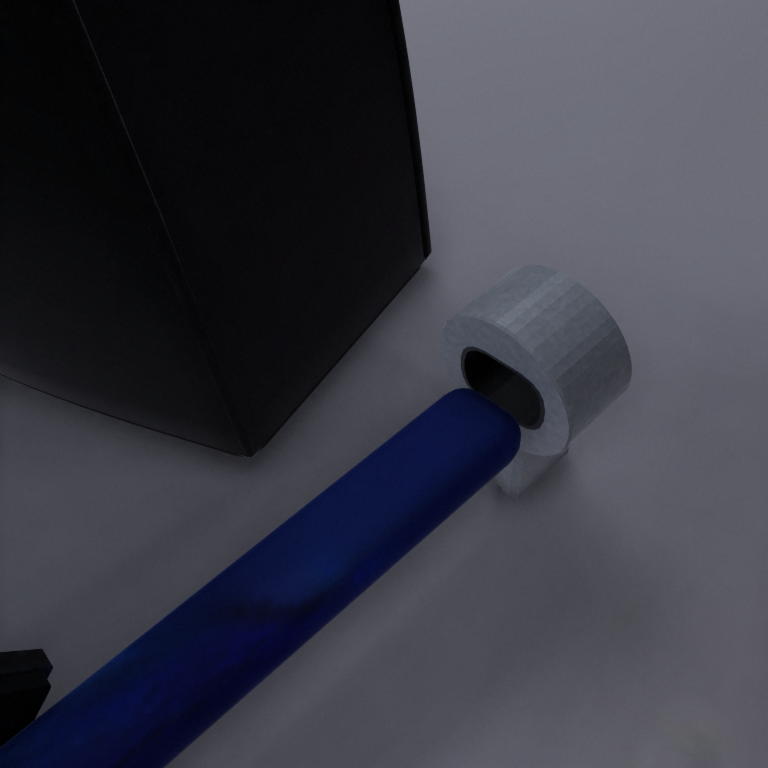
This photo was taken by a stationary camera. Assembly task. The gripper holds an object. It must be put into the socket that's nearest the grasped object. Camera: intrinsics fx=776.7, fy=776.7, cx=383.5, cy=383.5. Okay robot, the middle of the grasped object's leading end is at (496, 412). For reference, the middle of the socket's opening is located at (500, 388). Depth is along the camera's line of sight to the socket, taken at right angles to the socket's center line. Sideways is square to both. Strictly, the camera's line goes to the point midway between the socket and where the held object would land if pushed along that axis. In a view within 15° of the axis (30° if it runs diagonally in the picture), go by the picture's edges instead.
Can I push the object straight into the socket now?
No. Move the object 3.1 mm toward the top of the picture and 5.6 mm nearer to the camera. Then push it straight in.
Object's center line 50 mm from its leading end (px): (301, 576)
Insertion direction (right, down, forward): [0.73, -0.57, 0.37]
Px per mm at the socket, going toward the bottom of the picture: 5.2
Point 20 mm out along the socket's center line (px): (427, 450)
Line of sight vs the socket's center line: 62°
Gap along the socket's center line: 1.3 mm
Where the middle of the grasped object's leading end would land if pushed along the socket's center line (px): (501, 408)
